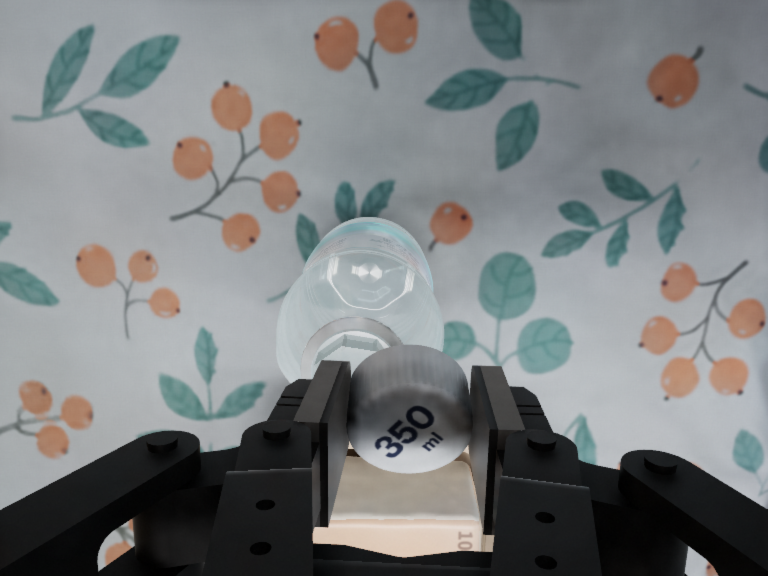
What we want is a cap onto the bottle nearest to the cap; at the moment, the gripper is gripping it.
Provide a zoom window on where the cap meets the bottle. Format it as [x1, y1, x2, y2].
[200, 170, 580, 550]
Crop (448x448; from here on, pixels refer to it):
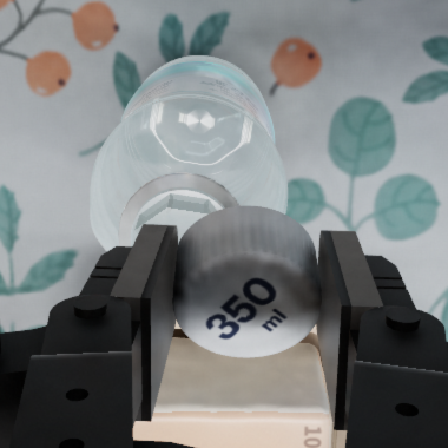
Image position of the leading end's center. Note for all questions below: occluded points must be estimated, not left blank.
(245, 259)
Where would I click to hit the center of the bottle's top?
(180, 257)
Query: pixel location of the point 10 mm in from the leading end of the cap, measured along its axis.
(246, 294)
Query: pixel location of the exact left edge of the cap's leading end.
(175, 257)
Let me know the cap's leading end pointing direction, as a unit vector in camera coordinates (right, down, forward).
[0.00, -0.56, 0.83]
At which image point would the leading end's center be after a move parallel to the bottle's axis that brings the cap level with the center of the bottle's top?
(243, 235)
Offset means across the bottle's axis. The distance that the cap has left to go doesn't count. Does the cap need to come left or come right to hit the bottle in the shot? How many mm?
Left, 14.5 mm
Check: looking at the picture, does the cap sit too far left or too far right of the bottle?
Too far right
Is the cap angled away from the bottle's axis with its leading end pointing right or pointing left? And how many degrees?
left, 1°
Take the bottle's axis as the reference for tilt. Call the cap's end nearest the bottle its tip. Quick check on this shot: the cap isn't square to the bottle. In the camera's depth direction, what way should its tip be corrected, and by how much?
Away from the camera, 21°
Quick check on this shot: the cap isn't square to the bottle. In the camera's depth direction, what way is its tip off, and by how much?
Toward the camera, 21°
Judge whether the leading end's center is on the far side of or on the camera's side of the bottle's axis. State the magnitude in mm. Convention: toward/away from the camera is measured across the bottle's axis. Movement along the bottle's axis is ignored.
camera's side, 6.0 mm
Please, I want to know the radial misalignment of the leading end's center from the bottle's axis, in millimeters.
15.7 mm
